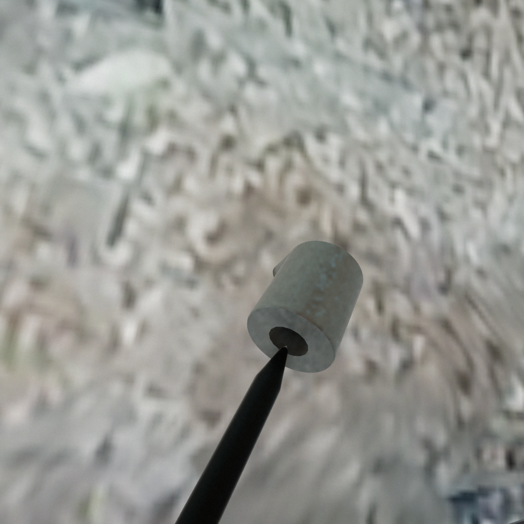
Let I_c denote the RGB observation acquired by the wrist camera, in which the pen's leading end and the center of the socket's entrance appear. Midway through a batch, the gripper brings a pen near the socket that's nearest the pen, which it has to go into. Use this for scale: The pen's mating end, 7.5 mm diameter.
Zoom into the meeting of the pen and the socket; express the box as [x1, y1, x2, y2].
[200, 320, 350, 470]
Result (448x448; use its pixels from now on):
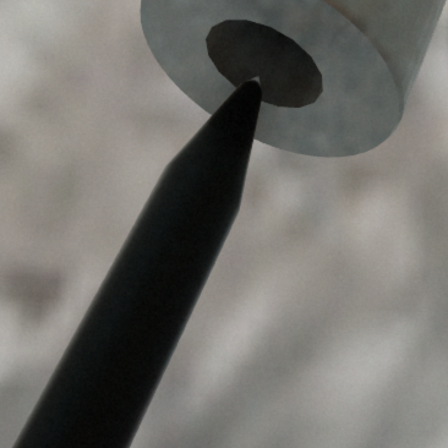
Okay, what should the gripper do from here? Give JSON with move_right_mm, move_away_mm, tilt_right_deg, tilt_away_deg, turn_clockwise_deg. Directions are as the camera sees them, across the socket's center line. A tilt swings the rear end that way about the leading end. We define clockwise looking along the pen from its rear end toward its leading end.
{"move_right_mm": -0.1, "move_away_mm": -1.6, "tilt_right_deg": 0, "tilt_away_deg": 4, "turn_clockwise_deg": 0}
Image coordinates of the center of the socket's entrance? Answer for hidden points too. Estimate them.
[263, 64]
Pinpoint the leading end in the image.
[258, 75]
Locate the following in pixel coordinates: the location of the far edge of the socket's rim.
[247, 94]
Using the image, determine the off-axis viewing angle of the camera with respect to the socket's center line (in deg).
57°
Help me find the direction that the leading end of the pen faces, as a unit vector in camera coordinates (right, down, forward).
[0.42, -0.56, 0.71]
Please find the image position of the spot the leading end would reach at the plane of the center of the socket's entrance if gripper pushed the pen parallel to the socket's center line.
[259, 73]
